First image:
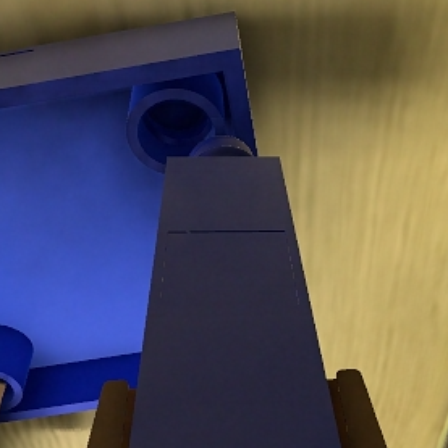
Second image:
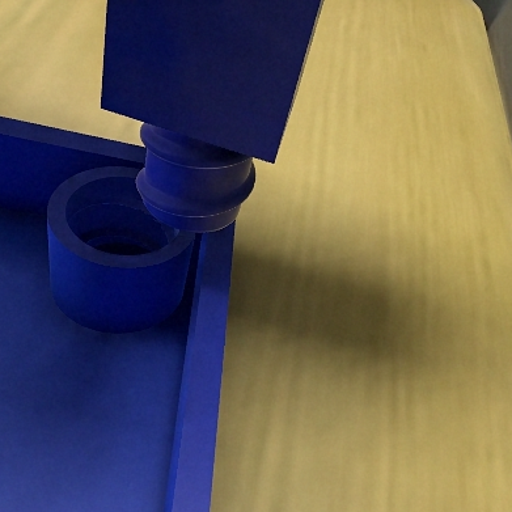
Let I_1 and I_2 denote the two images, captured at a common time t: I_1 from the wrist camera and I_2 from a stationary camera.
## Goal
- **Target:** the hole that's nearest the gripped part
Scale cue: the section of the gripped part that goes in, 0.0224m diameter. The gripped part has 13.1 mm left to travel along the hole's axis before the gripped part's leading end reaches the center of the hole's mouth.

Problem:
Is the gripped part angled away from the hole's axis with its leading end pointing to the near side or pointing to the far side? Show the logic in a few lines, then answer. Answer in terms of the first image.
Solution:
Leading end at (221, 164)
50 mm back along its center line: (225, 256)
If it were straight, that would be at (228, 274)
The difference has a component of 17.2 px to the near side
At about 3.04 px/mm, that's 17.2 / 3.04 = 5.7 mm
Its rear end leans asin(5.7 / 50) = 7° that way, so its leading end points to the far side
So: Far side
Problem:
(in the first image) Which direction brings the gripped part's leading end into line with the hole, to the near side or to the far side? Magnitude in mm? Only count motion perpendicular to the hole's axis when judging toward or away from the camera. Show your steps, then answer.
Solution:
The first image: leading end at (221, 164), hole at (176, 134)
The second image: leading end at (191, 202), hole at (125, 214)
Let g be the gap along the axis, d the offset away from the first image's camera, and s the offset to the right in the first image
s ≈ 14.2 mm
In the first image it looks 8.3 mm out along the axis: 0.5 g + 0.86 d - 0.06 s = 8.3
In the second image it looks 3.9 mm out along the axis: 0.69 g - 0.69 d - 0.22 s = 3.9
Solving: g = 13.2 mm, d = 3.0 mm
So: Near side, 3.0 mm
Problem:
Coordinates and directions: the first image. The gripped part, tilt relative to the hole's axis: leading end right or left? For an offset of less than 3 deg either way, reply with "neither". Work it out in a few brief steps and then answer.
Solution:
Leading end at (221, 164)
50 mm back along its center line: (225, 256)
If it were straight, that would be at (228, 274)
The difference has a component of 4.0 px left
At about 4.1 px/mm, that's 4.0 / 4.1 = 1.0 mm
Its rear end leans asin(1.0 / 50) = 1° that way, so its leading end points right
So: neither
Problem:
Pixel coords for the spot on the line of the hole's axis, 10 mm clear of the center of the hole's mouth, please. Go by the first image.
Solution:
(175, 150)
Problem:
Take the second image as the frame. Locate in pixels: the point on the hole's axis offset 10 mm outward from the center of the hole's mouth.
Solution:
(128, 182)
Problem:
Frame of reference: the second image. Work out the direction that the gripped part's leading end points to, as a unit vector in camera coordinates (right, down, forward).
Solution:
[-0.34, 0.71, 0.61]
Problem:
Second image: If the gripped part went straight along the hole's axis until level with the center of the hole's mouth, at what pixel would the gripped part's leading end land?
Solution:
(183, 242)
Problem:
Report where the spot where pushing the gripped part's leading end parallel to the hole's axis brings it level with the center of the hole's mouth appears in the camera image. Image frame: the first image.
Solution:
(220, 142)
